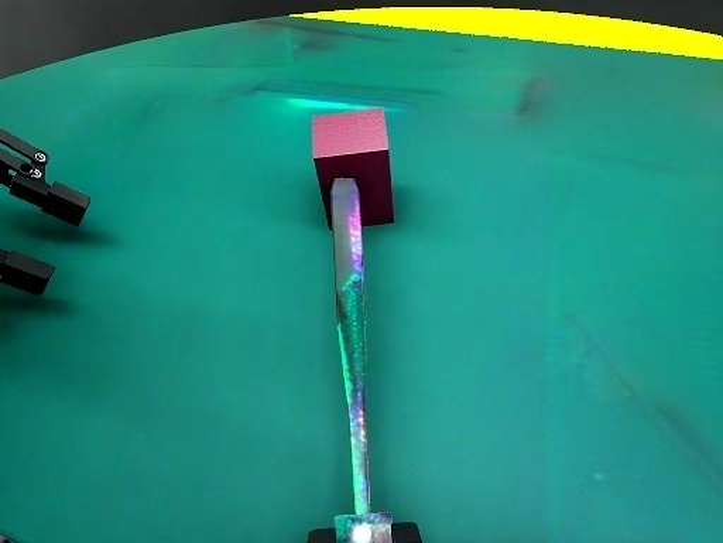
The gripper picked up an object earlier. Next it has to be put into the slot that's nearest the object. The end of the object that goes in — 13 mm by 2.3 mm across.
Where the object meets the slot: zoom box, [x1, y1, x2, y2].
[270, 150, 420, 300]
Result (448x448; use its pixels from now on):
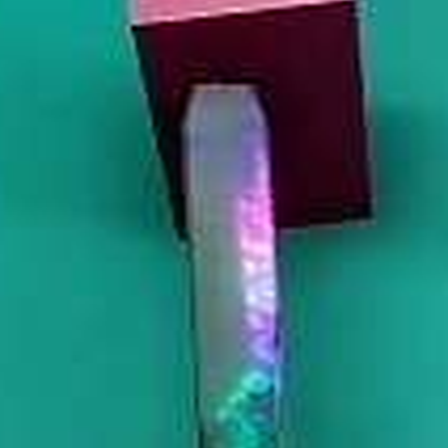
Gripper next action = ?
Swing the object's back end 2° closer to the camera, pivoting on its leading end. Roll it 6° counterclockwise, as seen from its back end. Shift the object 1.5 mm farther from the camera. Then guide it straight in.
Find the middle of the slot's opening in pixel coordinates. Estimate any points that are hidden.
(221, 91)
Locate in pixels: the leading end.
(222, 89)
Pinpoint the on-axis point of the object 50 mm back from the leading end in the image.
(237, 355)
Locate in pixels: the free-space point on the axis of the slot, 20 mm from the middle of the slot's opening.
(227, 185)
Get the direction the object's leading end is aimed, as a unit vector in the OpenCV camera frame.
[-0.06, -0.82, 0.57]
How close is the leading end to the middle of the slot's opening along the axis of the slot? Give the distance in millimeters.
1.2 mm
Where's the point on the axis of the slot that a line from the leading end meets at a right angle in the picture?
(221, 96)
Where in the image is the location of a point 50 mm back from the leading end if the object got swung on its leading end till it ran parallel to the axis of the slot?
(238, 346)
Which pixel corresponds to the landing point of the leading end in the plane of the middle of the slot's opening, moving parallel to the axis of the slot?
(221, 83)
